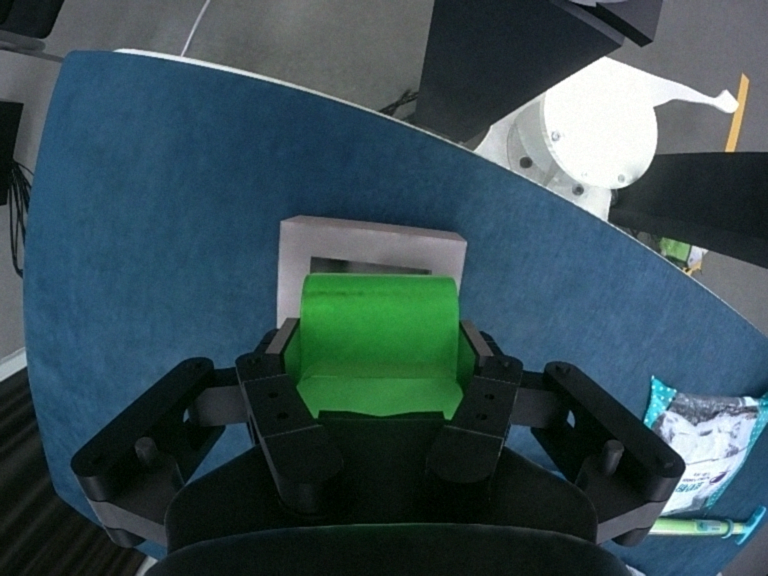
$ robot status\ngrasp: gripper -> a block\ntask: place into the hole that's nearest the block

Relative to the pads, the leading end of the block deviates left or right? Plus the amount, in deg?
0°
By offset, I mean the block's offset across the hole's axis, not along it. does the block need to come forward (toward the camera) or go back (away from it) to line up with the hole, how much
back, 2.6 mm
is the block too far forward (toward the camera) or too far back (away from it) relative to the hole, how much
too far forward, 2.6 mm
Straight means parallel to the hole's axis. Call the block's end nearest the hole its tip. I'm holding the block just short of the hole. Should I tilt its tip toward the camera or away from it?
Toward the camera.
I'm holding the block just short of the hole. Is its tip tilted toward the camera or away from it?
Away from the camera.
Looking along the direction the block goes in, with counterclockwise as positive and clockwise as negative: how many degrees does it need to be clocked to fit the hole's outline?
-5°
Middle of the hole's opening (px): (365, 320)
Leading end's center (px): (378, 338)
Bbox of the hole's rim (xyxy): [305, 256, 432, 378]
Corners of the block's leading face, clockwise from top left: (314, 272), (444, 275), (438, 398), (315, 396)
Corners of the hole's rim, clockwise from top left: (310, 256), (432, 270), (415, 378), (305, 364)
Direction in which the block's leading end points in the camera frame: [-0.02, -0.08, 1.00]
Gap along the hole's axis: 26.4 mm
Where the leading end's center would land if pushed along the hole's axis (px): (381, 319)
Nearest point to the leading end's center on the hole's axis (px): (360, 339)
